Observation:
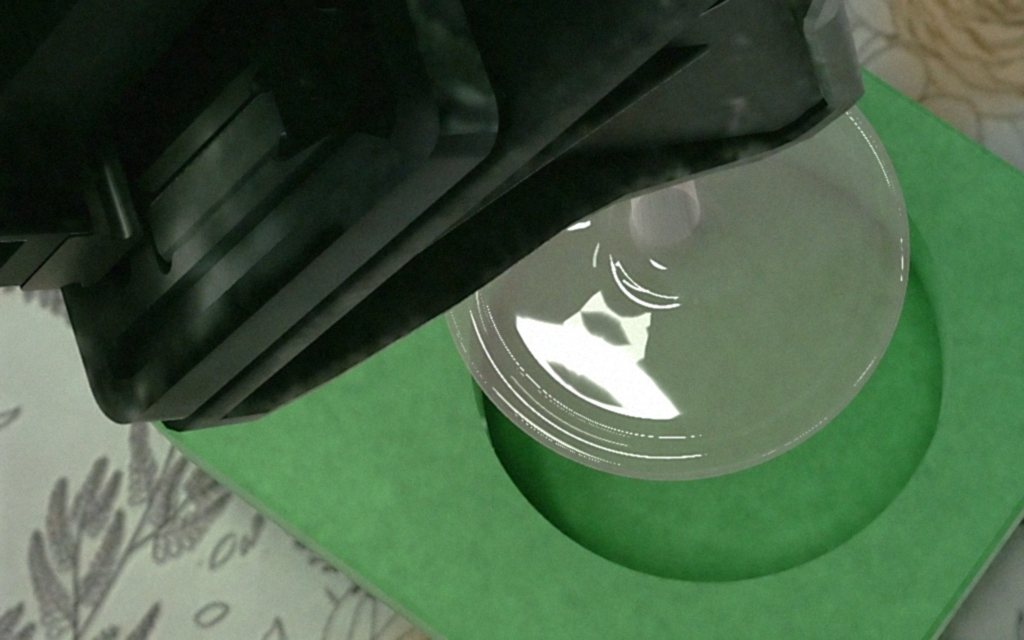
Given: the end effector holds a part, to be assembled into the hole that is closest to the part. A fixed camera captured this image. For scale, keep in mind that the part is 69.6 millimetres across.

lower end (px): (671, 251)
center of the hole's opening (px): (708, 343)
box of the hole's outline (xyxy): [470, 114, 951, 581]
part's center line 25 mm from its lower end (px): (664, 202)
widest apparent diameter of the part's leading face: 471 px
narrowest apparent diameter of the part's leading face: 449 px
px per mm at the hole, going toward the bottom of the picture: 6.6

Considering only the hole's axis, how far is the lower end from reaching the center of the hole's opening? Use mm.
Unclear when looking along the axis: about 0 to 30 mm. A side view would settle it.
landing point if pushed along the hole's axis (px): (672, 256)
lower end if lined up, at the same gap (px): (708, 338)
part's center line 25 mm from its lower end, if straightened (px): (666, 204)

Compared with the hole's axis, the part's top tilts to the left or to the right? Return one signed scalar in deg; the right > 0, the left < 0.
-1

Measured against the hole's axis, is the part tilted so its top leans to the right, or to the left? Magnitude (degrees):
left, 1°

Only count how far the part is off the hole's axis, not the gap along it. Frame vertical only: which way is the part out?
Toward the top

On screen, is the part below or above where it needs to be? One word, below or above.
above
